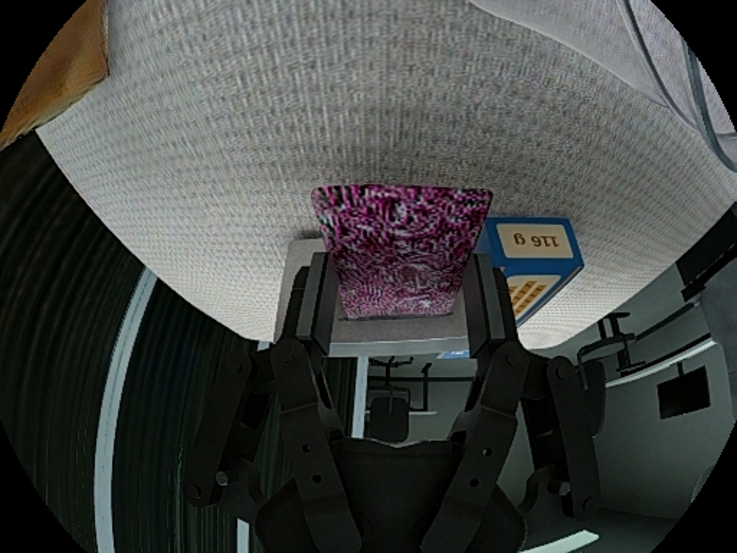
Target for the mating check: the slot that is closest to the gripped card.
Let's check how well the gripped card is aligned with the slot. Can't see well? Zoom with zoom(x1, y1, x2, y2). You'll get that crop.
zoom(300, 150, 490, 340)
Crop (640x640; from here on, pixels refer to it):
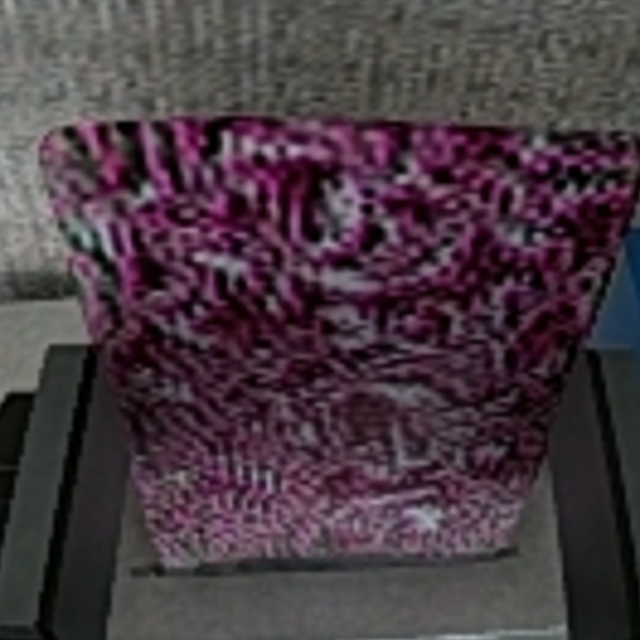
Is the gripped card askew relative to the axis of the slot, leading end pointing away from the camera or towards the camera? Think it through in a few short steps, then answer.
If it were straight, the gripped card would be seen about 22° from end-on
It's seen about 25° from end-on
Its rear end leans 25 - 22 = 3° away from the camera, so its leading end points towards the camera
So: Towards
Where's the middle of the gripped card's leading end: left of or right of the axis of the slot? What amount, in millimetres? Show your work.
Leading end at [336, 557], slot at [325, 561]
Gap along the axis ≈ 2.0 mm
Pushed straight in, it lands at [336, 562]
Its miss has a component of 10.9 px right
Scale that way ≈ 6.02 px/mm
Offset = 10.9 / 6.02 = 1.8 mm
So: Right, 1.8 mm
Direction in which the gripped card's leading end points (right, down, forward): [0.08, 0.55, 0.83]
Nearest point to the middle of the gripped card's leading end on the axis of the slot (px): [325, 556]
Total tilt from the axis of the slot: 3°
